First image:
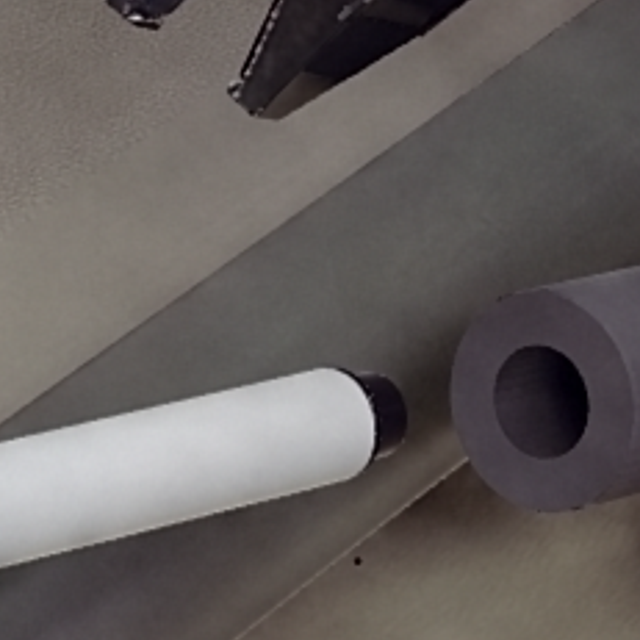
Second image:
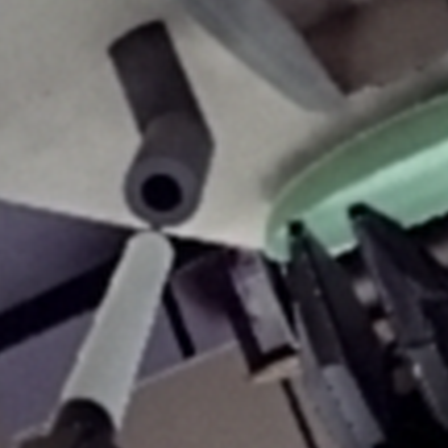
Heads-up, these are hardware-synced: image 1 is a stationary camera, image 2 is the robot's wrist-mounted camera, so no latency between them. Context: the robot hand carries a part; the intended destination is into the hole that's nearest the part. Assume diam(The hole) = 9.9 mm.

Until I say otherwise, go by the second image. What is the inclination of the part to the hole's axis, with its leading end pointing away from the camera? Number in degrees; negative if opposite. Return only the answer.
6
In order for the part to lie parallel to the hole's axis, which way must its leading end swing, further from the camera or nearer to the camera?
nearer
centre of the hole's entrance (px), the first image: [540, 402]
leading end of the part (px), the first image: [376, 413]
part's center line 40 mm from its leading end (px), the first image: [33, 496]
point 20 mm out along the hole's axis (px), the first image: [403, 434]
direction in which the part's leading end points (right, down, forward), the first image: [0.66, -0.16, 0.73]
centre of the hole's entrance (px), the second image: [161, 193]
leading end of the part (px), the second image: [153, 242]
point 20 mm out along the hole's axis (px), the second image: [147, 230]
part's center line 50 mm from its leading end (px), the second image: [111, 354]
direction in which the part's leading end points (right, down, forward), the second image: [0.21, -0.14, 0.97]
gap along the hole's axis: 23 mm
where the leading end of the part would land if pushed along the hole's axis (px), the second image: [169, 197]
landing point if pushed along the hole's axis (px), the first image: [538, 376]
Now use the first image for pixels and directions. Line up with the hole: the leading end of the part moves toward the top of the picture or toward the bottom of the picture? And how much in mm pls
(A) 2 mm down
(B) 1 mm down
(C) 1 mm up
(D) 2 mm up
A
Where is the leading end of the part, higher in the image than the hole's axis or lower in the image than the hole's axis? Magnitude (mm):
higher, 2 mm
